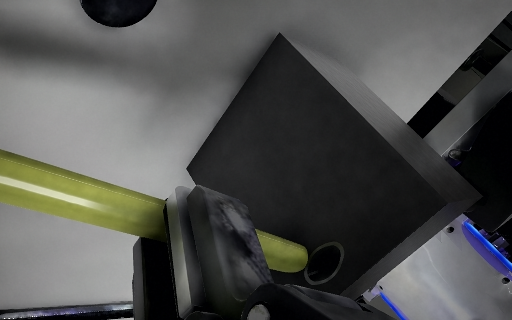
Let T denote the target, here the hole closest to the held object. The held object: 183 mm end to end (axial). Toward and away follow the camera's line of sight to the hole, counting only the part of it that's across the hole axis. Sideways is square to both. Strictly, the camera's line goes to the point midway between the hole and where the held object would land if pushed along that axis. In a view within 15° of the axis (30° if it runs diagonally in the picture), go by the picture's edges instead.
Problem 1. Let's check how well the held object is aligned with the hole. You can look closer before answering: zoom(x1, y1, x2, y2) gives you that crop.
zoom(240, 220, 340, 320)
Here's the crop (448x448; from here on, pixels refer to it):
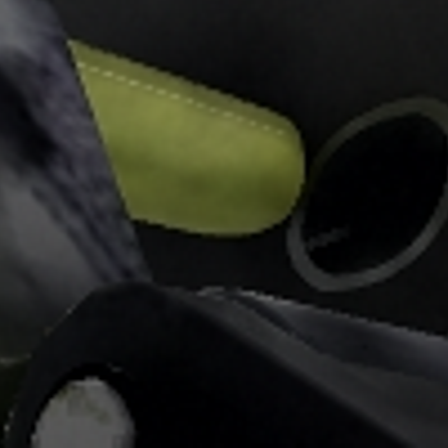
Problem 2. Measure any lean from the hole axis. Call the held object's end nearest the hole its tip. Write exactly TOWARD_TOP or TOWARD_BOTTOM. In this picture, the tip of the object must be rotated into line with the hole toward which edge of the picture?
TOWARD_TOP
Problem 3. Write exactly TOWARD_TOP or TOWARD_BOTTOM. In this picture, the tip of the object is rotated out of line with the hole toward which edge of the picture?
TOWARD_BOTTOM
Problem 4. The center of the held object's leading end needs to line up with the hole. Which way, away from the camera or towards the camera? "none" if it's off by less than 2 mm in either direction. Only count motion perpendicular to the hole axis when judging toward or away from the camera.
Towards
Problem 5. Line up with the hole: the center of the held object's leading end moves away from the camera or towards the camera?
Towards
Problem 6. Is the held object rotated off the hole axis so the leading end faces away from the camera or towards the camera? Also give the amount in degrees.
5° towards
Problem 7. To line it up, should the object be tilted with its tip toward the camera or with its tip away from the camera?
Tilt it 5° with its tip away from the camera.
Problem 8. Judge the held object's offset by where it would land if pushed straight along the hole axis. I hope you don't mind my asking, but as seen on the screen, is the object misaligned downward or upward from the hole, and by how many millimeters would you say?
Upward, 3.1 mm
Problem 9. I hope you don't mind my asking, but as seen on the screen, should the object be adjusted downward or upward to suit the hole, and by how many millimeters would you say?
Downward, 3.1 mm
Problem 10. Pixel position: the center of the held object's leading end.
(271, 183)
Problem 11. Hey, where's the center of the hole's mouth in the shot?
(373, 195)
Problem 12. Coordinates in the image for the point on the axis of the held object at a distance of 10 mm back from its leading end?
(180, 157)
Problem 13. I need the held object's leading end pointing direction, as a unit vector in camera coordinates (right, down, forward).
[0.76, 0.34, 0.55]
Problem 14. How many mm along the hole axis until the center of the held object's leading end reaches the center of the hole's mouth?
2.0 mm
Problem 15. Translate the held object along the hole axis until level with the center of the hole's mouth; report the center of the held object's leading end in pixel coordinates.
(285, 179)
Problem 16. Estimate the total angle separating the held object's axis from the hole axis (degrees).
23
